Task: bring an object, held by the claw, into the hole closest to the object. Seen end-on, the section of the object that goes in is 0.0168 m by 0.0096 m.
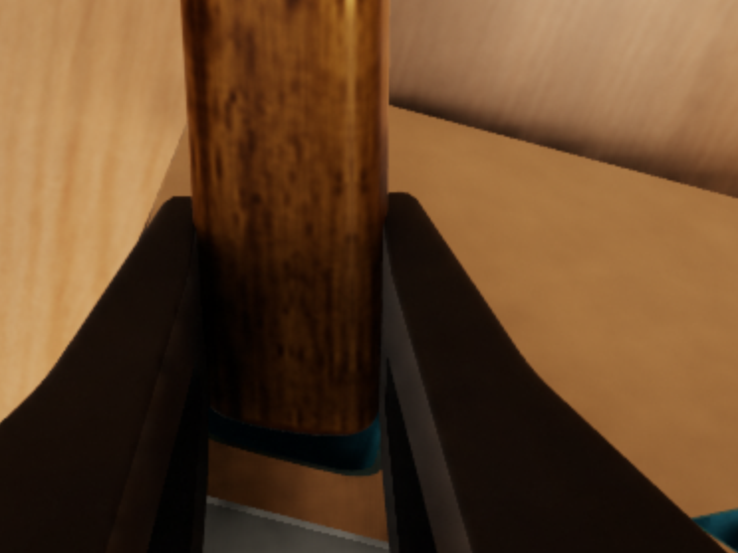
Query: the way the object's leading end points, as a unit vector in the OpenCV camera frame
[0.01, 0.78, 0.62]

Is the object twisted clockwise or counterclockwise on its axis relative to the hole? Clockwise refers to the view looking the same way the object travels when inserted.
Clockwise

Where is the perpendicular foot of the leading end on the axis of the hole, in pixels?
[296, 396]

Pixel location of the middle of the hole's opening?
[290, 415]

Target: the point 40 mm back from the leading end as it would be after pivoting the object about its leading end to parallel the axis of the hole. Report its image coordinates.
[402, 60]

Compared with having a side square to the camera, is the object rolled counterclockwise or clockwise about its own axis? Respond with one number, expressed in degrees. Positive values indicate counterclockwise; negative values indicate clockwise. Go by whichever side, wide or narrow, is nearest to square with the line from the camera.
-13

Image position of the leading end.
[296, 409]

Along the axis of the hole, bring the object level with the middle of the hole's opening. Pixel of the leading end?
[290, 428]

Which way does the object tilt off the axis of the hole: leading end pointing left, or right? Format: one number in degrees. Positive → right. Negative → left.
13

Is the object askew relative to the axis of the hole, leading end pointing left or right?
Right

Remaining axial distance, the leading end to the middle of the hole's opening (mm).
3 mm

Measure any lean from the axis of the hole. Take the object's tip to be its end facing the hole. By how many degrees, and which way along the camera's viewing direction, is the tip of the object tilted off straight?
3° away from the camera

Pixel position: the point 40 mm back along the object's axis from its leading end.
[286, 52]

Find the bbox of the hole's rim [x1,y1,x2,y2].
[197, 363, 380, 470]

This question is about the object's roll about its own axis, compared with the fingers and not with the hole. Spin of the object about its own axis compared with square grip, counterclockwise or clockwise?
Clockwise

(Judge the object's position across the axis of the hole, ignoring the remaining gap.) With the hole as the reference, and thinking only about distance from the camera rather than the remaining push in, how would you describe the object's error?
Closer to the camera than the target

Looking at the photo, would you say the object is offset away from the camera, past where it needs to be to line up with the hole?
No
